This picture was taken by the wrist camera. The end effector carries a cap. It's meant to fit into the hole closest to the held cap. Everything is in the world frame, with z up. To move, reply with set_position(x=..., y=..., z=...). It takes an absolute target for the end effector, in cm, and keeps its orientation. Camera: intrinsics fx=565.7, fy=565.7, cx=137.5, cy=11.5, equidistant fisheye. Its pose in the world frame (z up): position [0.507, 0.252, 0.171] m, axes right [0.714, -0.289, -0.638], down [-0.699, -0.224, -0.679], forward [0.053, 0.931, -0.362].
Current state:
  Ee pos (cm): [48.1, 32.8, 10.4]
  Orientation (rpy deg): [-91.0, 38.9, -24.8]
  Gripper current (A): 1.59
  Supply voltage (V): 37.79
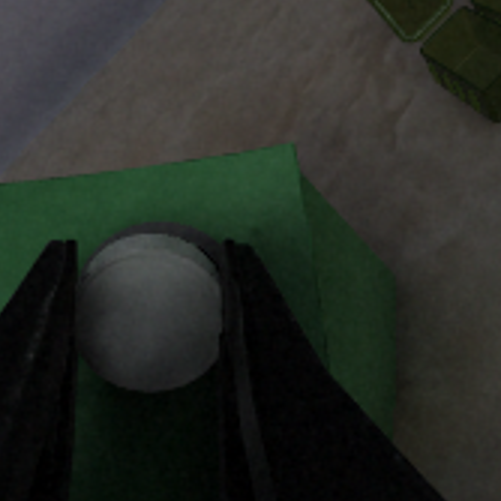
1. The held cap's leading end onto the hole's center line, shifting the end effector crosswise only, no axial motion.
set_position(x=48.1, y=32.8, z=10.4)

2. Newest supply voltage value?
37.79 V
